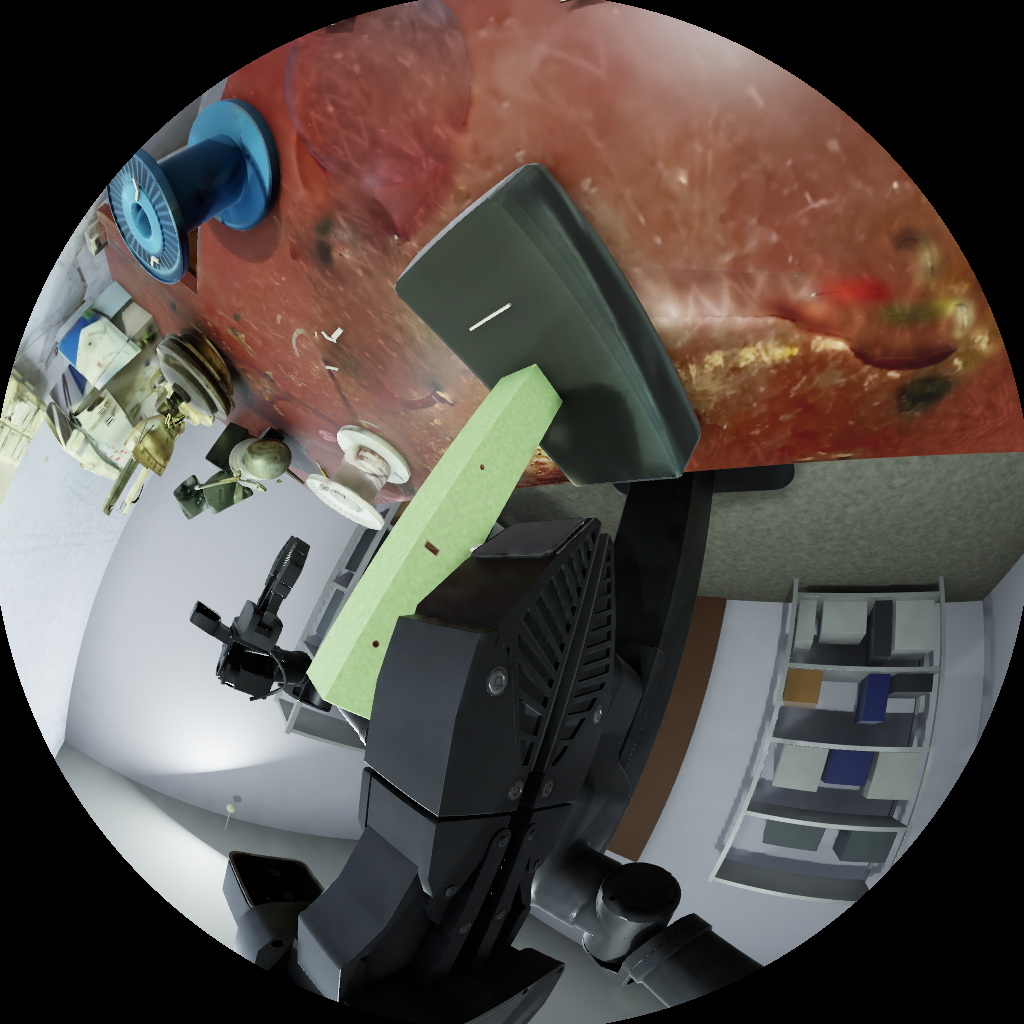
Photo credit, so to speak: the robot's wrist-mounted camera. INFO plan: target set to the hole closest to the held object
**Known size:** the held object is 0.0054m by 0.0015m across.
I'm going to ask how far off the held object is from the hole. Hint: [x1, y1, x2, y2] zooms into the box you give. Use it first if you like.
[410, 490, 510, 590]
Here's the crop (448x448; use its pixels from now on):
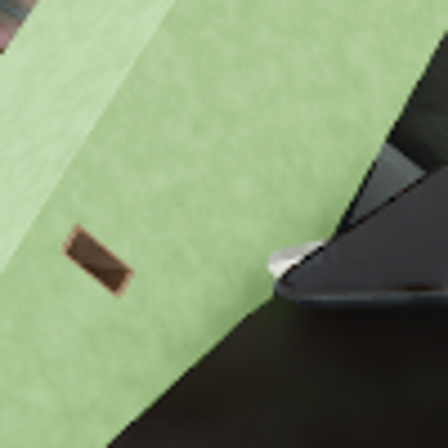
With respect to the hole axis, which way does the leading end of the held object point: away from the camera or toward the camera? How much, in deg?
Can't tell exactly from this view: somewhere between 32.0° toward and 2.0° away. A closer look or another angle would help.
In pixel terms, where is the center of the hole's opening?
(98, 261)
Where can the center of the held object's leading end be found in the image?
(289, 281)
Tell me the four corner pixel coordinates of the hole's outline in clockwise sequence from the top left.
(80, 228), (130, 270), (115, 294), (65, 252)
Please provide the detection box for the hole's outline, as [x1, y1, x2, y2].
[65, 228, 130, 294]
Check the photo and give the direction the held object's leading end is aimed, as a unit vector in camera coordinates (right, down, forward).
[-0.82, 0.22, 0.53]
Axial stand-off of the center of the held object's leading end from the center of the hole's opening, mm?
27 mm
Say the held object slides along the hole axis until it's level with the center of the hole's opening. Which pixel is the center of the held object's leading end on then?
(102, 264)
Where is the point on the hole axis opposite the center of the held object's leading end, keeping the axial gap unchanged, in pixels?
(284, 278)
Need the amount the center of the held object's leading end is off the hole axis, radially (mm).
1 mm
